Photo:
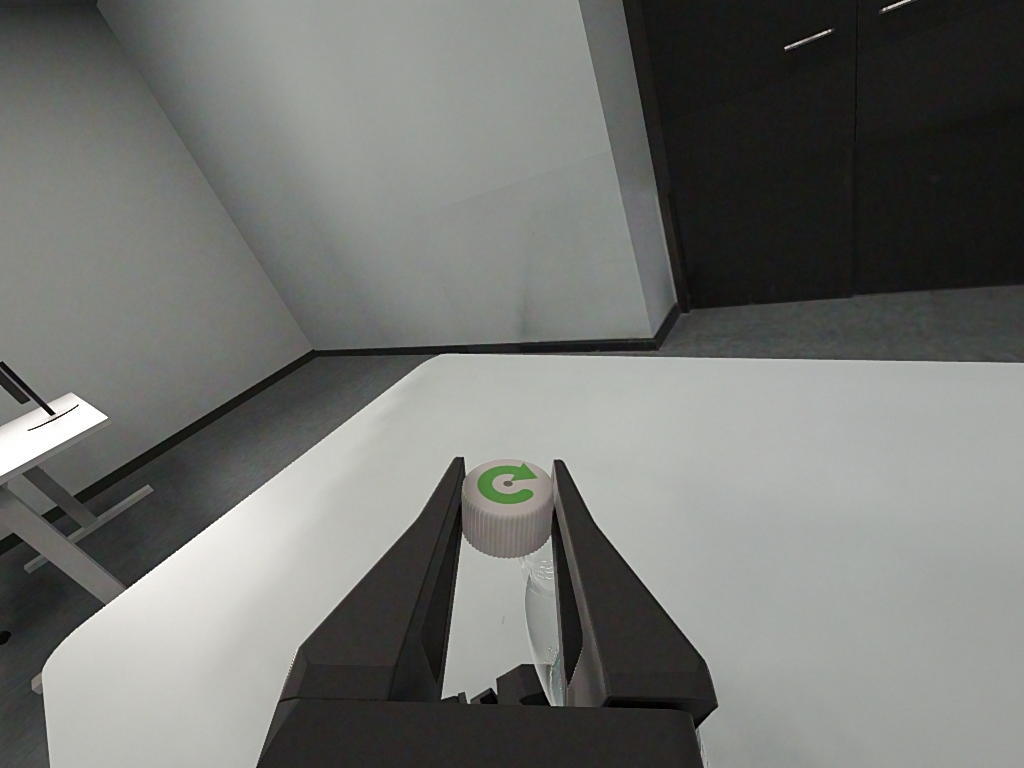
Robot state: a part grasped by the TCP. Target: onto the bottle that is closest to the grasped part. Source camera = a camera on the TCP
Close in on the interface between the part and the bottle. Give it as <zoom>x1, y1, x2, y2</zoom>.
<zoom>390, 420, 590, 620</zoom>
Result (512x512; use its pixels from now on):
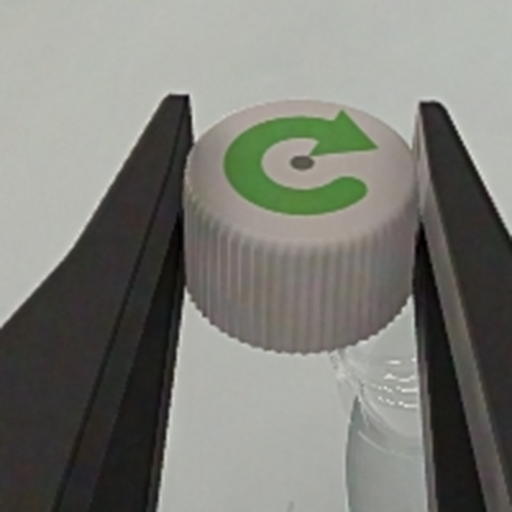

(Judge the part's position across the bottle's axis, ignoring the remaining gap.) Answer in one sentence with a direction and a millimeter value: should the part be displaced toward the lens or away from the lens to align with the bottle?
It should be displaced 1 mm away from the lens.

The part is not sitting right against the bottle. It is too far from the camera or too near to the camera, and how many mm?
Too near to the camera, by 1 mm.

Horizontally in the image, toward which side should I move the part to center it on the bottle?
The right.

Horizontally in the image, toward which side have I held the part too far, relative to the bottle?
The left.

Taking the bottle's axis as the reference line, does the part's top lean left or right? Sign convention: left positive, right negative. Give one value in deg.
-22

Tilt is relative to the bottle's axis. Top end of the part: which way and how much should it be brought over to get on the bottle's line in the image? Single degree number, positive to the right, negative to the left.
-22°

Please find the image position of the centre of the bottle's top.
[407, 281]

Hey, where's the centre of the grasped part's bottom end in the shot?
[299, 263]

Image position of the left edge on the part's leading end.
[184, 286]

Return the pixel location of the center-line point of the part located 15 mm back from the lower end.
[302, 174]

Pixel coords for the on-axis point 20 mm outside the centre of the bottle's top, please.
[362, 181]

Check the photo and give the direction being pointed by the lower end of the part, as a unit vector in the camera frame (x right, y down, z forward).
[-0.03, 0.91, 0.42]

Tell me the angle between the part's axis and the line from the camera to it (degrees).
47°

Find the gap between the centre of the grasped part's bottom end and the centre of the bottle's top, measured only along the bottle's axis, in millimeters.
13 mm

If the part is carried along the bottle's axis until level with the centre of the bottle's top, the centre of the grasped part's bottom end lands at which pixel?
[331, 327]

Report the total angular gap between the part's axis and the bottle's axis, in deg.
22°
